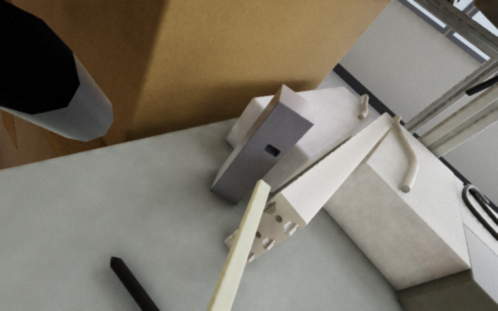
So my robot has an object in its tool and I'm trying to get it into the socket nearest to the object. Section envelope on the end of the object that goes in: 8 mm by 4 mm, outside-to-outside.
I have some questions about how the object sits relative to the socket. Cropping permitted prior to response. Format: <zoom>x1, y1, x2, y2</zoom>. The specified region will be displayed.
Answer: <zoom>220, 120, 320, 220</zoom>
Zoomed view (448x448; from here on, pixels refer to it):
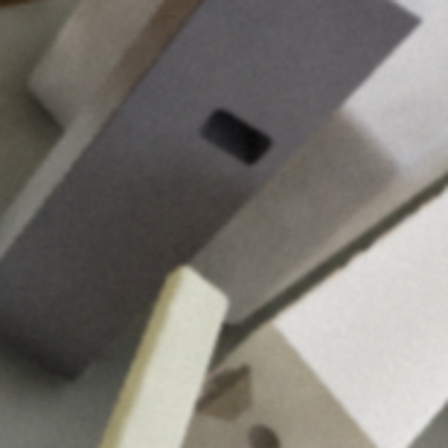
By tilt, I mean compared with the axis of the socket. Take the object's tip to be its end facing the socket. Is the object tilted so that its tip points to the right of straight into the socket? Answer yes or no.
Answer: yes
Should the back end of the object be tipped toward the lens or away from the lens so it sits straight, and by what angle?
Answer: Toward the lens, 2.9°
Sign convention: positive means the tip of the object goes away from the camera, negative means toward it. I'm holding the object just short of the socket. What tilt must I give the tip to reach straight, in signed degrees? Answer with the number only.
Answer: 2.9
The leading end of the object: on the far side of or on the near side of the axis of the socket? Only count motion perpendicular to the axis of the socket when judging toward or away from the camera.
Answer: Far side
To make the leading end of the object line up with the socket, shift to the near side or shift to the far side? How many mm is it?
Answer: Near side, 0.9 mm
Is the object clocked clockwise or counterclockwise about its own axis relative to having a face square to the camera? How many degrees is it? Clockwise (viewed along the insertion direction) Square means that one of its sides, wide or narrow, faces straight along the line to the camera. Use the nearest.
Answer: Clockwise, 25.9 degrees
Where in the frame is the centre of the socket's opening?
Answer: x=235, y=137
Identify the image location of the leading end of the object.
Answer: x=199, y=285
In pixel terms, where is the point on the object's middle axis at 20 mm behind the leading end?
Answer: x=154, y=409
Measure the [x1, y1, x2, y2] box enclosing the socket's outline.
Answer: [195, 105, 276, 167]
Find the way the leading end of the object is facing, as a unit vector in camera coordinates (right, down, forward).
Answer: [0.30, -0.61, 0.73]
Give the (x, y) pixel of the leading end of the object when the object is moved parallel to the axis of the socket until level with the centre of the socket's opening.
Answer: x=230, y=140
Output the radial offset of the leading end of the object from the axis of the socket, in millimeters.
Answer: 1.1 mm
